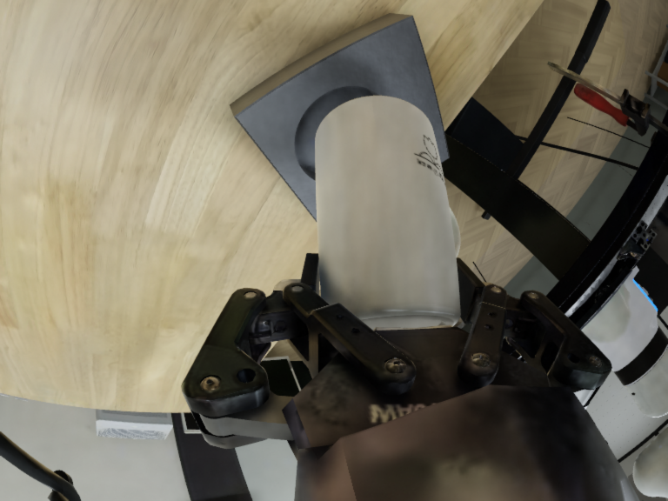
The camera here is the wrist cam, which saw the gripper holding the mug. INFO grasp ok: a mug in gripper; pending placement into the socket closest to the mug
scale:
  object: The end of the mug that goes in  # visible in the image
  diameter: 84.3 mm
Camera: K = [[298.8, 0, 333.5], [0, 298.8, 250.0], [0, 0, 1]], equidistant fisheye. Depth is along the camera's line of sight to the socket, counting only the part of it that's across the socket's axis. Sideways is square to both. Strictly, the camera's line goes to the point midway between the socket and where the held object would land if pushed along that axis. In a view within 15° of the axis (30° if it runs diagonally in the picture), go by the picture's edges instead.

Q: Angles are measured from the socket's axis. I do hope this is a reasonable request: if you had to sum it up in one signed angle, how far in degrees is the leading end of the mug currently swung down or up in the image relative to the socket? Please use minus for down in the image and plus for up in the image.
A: +28°
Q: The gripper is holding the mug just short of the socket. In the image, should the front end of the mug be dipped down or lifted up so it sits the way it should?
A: down
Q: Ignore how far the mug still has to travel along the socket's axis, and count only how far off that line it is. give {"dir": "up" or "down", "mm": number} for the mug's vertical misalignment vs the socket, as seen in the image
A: {"dir": "up", "mm": 10.6}
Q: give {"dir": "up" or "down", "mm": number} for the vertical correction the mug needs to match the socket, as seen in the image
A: {"dir": "down", "mm": 10.6}
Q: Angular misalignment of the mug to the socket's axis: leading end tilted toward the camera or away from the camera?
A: away
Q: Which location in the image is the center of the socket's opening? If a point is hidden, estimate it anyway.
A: x=347, y=138
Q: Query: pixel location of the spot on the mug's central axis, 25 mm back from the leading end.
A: x=378, y=169
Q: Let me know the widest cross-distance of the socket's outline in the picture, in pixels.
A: 107
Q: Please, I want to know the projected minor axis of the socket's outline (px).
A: 89
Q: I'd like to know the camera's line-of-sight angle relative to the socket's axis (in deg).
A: 35
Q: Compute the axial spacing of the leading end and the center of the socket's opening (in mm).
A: 33.4
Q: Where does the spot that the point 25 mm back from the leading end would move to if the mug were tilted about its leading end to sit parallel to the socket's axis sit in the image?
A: x=393, y=159
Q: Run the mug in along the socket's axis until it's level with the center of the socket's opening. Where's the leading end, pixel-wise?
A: x=353, y=127
